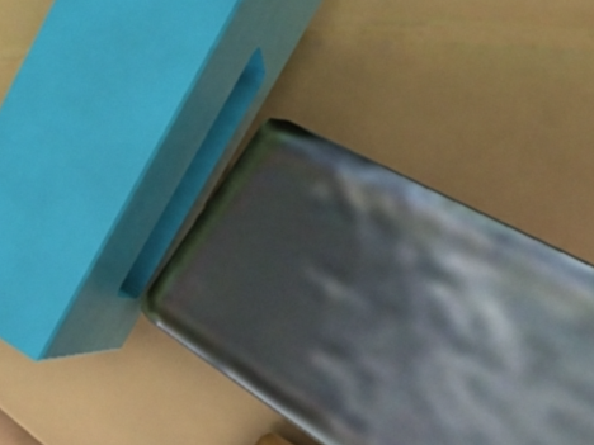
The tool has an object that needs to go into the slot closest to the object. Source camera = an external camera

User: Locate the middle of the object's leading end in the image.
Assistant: [206, 219]
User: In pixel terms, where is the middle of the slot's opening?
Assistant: [192, 182]
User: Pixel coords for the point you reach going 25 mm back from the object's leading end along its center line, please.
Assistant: [295, 271]
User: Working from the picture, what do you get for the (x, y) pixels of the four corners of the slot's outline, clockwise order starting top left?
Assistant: [259, 42], [266, 76], [138, 299], [114, 296]
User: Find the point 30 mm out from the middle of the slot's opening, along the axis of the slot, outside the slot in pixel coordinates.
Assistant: [317, 241]
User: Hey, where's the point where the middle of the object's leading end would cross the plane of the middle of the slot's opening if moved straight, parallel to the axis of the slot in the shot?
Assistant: [193, 213]
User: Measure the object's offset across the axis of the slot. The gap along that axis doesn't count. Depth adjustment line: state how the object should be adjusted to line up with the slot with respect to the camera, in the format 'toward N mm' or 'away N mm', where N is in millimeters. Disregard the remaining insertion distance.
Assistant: toward 18 mm
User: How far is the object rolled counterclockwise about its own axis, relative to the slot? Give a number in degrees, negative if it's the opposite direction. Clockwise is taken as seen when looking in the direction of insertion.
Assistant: 1
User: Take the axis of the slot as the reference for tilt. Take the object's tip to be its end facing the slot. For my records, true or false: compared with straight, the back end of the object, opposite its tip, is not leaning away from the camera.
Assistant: True
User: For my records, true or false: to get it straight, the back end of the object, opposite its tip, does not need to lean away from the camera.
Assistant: False
